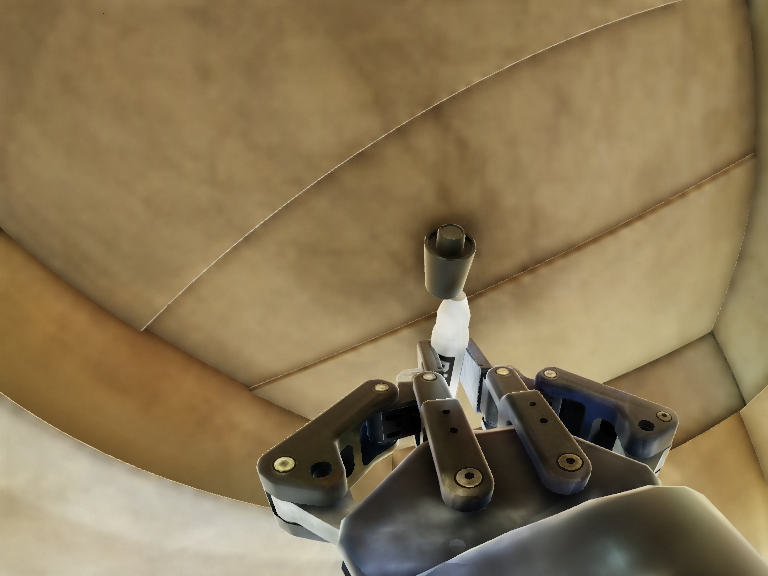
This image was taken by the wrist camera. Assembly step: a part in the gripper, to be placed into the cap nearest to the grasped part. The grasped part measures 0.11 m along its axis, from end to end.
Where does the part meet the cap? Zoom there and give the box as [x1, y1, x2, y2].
[390, 240, 540, 390]
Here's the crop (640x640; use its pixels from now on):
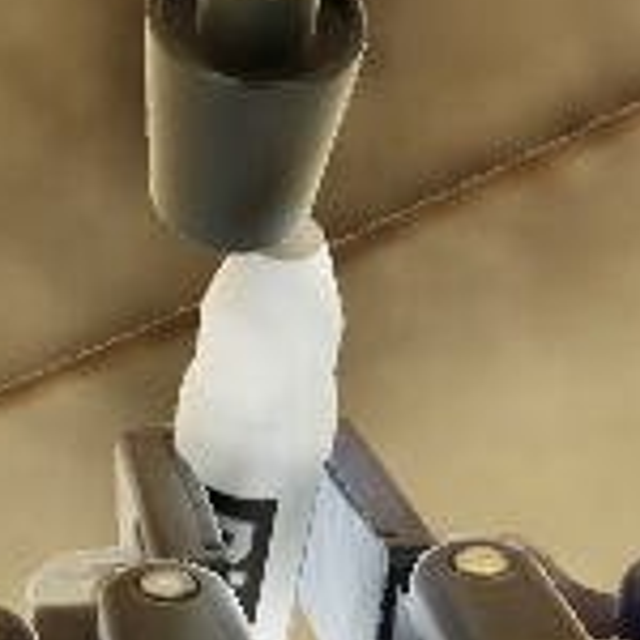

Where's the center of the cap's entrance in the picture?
(230, 194)

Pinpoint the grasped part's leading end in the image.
(283, 235)

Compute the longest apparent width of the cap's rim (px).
153 px

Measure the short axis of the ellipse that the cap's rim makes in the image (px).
111 px

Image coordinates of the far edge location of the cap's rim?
(240, 141)

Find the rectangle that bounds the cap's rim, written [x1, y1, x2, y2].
[153, 140, 306, 252]

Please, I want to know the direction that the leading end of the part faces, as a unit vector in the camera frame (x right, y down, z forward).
[-0.02, -0.80, -0.60]

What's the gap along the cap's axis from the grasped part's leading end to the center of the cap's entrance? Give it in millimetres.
4.2 mm

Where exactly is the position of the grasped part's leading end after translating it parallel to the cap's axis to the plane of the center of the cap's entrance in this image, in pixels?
(289, 206)

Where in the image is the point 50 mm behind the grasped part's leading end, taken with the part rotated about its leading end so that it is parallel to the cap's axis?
(226, 503)

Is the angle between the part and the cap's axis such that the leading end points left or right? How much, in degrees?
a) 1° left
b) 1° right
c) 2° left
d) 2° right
c

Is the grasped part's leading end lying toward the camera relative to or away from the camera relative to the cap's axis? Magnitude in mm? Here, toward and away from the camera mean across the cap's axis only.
Toward, 0.2 mm

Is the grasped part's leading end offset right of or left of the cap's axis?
Right

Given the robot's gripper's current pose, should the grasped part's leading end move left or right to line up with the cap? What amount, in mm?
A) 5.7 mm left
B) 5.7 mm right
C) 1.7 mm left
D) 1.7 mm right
A

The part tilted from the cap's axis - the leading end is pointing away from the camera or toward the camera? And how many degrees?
Away, 10°

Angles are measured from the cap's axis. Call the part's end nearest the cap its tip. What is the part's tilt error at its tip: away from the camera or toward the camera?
The tip is off by 10° away from the camera.
